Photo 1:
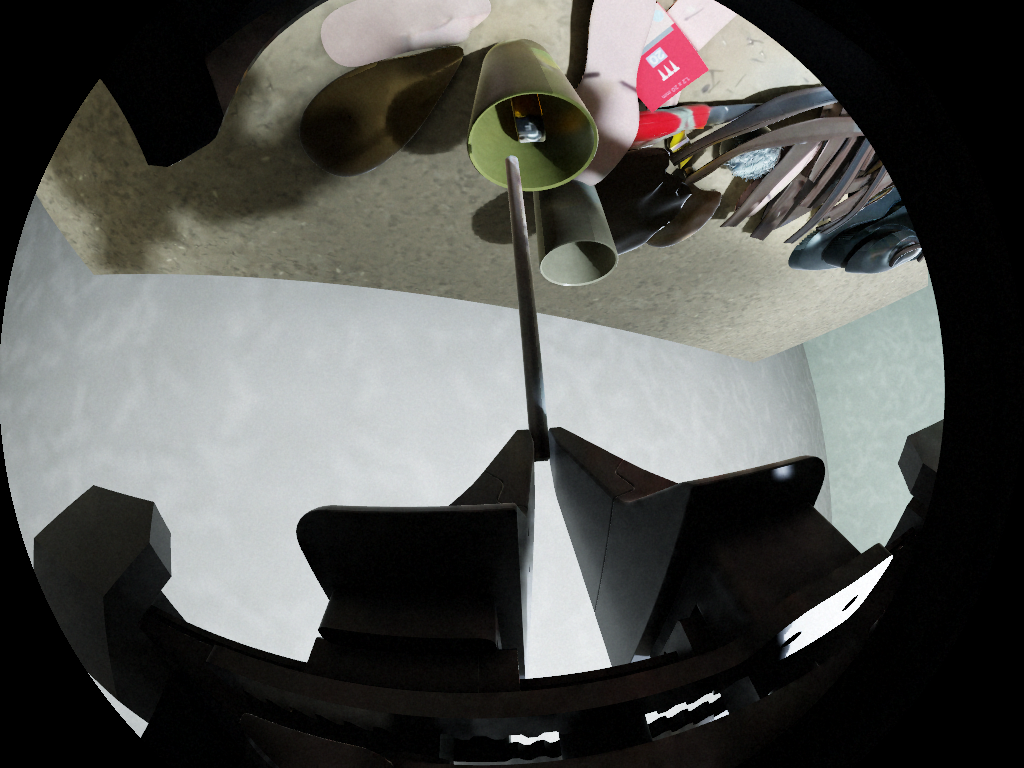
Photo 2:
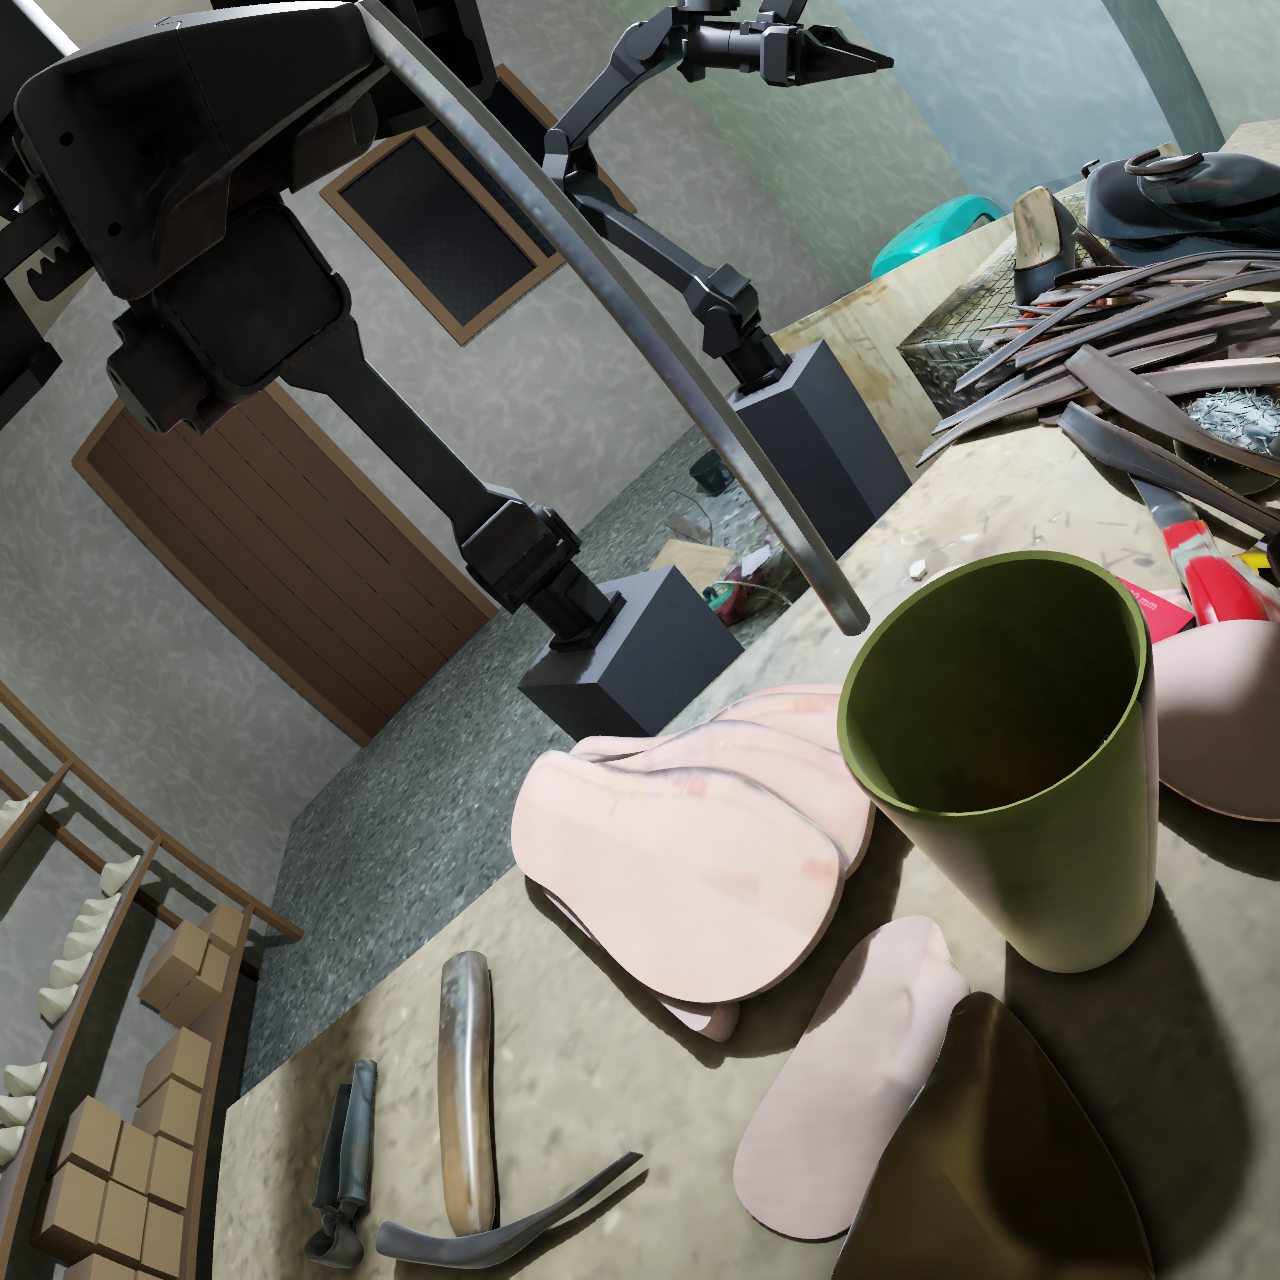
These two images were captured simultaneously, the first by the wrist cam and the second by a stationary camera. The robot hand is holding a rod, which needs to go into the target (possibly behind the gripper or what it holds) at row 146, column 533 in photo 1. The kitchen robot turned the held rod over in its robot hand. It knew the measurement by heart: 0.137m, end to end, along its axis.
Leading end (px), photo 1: (511, 159)
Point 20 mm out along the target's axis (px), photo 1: (537, 166)
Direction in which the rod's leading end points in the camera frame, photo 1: [-0.07, -0.96, 0.27]
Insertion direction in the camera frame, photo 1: [-0.06, -0.96, 0.28]
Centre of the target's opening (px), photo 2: (984, 667)
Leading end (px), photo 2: (858, 627)
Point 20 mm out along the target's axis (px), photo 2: (951, 601)
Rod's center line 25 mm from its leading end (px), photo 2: (792, 527)
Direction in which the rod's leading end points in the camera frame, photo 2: [0.60, 0.67, 0.44]
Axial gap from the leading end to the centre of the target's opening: 28.6 mm
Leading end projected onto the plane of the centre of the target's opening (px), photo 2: (915, 718)
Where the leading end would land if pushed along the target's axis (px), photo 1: (508, 129)

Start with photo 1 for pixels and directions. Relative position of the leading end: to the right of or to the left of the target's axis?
Left

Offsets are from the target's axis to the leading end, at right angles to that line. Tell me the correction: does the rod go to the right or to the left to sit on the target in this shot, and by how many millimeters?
To the right, 12.3 millimeters

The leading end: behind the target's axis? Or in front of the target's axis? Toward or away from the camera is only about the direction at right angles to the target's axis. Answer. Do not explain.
In front

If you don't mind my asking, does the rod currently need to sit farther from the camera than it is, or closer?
farther

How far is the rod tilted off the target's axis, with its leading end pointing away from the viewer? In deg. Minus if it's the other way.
-1

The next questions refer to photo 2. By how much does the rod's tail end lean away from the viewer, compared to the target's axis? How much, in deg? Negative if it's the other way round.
0

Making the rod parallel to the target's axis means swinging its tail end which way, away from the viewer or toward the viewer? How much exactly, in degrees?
0 degrees
